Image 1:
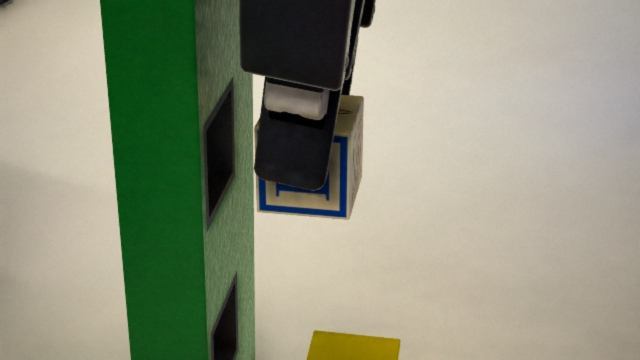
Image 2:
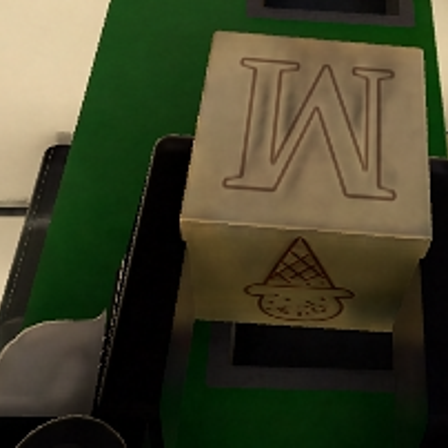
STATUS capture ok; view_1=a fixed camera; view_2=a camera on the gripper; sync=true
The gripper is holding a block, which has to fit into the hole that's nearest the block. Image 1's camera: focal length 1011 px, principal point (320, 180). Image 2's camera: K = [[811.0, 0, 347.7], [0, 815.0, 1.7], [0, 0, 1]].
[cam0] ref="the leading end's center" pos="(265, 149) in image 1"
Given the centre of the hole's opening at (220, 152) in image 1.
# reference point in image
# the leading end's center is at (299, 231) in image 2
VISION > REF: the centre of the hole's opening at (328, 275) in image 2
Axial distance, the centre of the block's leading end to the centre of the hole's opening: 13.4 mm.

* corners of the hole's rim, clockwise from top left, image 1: (230, 89), (232, 171), (209, 218), (206, 131)
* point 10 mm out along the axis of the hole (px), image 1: (251, 155)
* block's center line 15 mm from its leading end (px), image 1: (311, 153)
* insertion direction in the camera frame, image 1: [-0.99, -0.10, 0.13]
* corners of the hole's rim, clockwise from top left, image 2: (244, 191), (413, 198), (426, 371), (228, 365)
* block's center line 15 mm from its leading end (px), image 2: (306, 182)
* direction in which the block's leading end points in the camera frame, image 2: [-0.10, 0.67, 0.73]
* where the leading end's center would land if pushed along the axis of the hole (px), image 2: (295, 271)
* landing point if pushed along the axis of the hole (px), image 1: (224, 145)
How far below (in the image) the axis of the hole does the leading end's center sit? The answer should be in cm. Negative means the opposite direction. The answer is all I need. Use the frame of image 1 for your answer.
-0.2
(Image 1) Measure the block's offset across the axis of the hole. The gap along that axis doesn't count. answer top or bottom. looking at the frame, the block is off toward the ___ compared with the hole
top
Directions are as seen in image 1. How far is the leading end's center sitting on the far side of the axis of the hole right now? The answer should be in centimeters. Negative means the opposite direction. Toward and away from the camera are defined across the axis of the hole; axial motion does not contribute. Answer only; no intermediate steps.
0.5
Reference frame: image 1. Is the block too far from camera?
Yes
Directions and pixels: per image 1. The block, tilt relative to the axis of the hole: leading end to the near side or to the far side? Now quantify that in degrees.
1° to the far side
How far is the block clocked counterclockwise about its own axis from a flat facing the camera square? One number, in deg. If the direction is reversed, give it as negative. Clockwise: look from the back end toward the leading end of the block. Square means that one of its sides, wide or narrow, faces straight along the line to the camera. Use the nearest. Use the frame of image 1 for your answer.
26
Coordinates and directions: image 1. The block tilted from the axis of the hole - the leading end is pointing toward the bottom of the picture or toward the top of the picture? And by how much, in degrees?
1° down
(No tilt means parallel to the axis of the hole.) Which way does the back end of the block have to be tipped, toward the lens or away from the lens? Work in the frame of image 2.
Away from the lens
